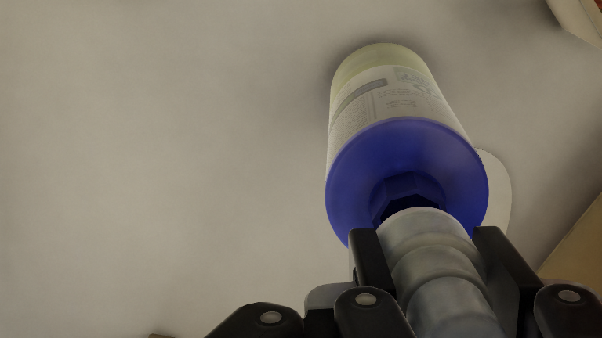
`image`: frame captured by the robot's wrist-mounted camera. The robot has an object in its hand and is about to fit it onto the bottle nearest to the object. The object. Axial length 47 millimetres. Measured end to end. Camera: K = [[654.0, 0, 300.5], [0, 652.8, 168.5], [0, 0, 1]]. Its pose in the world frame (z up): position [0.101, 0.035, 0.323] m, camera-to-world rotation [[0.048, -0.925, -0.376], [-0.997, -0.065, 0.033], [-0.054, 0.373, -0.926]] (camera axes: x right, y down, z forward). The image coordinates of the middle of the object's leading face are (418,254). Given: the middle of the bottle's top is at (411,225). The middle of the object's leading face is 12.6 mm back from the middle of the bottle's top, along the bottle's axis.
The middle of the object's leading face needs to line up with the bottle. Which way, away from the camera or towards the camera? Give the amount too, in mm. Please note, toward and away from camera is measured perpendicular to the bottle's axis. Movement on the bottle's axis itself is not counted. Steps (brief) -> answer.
Leading end at (418,254), bottle at (411,225)
Gap along the axis ≈ 12.6 mm
Pushed straight on, it lands at (413,232)
Its miss has a component of 8.0 px away from the camera
Scale that way ≈ 3.15 px/mm
Offset = 8.0 / 3.15 = 2.5 mm
=> 2.5 mm towards

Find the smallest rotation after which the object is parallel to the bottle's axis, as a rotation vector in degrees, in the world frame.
[-4, -6, 0]

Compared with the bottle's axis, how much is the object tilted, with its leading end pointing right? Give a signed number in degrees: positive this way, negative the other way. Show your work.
Leading end at (418,254)
30 mm back along its center line: (443,309)
If it were straight, that would be at (433,321)
The difference has a component of 12.4 px right
At about 4.56 px/mm, that's 12.4 / 4.56 = 2.7 mm
Its tail end leans asin(2.7 / 30) = 5° that way, so its leading end points left
=> -5

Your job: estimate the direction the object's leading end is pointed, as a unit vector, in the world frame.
[-0.11, 0.06, -0.99]

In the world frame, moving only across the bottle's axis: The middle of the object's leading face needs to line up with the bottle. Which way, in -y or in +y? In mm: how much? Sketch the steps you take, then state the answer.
Move right ≈ -0.1 mm, along [0.30, -0.95, 0.00]
Move away from the camera ≈ -2.5 mm, along [-0.95, -0.30, 0.00]
y: -0.1 × -0.95 + -2.5 × -0.3 = 0.8 mm
=> 0.8 mm +y

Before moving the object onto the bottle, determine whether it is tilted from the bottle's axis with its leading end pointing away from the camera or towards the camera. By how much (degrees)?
5° away

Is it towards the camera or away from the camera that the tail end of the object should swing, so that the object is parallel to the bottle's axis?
away

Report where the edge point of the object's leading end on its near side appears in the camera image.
(407,207)

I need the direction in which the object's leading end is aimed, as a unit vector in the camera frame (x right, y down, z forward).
[-0.01, -0.28, 0.96]
